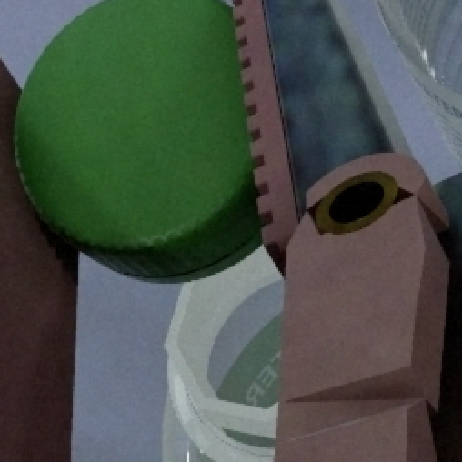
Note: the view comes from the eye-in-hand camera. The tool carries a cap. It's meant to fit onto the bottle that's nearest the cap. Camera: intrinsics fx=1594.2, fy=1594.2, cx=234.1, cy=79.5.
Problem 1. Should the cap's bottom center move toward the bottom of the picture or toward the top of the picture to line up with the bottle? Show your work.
Bottom at x=180, y=149, bottle at x=258, y=324
Gap along the axis ≈ 29.0 mm
Pushed straight on, it lands at x=269, y=254
Its miss has a component of 68.1 px toward the top of the picture
Scale that way ≈ 7.82 px/mm
Offset = 68.1 / 7.82 = 8.7 mm
Answer: Down

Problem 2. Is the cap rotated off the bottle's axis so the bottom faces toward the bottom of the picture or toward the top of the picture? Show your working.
Bottom at x=180, y=149
10 mm back along its center line: x=143, y=117
If it were straight, that would be at x=143, y=106
The difference has a component of 10.9 px toward the bottom of the picture
At about 8.74 px/mm, that's 10.9 / 8.74 = 1.2 mm
Its rear end leans asin(1.2 / 10) = 7° that way, so its bottom points toward the top of the picture
Answer: Up

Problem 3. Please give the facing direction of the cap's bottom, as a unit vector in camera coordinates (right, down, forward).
[0.34, 0.36, 0.87]

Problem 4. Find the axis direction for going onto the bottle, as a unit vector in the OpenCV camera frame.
[0.34, 0.47, 0.81]
